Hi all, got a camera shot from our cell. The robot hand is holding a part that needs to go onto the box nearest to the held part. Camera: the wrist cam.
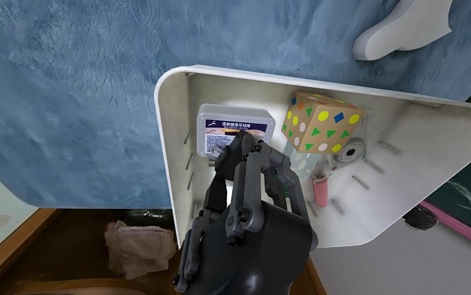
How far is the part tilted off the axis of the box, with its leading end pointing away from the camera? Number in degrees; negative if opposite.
-1

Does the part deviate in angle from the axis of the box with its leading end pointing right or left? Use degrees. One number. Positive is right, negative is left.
0

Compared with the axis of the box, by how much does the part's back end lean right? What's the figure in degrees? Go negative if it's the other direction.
0

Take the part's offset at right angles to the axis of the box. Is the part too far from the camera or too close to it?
Too far from the camera, by 17.9 mm.

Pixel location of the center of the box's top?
[235, 139]

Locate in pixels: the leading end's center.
[237, 152]

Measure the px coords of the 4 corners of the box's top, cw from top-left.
[196, 112], [277, 119], [265, 160], [197, 157]

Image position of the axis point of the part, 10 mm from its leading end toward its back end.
[239, 157]

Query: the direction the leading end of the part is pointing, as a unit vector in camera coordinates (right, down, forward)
[-0.12, -0.56, 0.82]

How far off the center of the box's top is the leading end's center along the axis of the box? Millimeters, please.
2.3 mm

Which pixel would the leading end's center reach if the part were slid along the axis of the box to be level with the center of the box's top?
[237, 151]
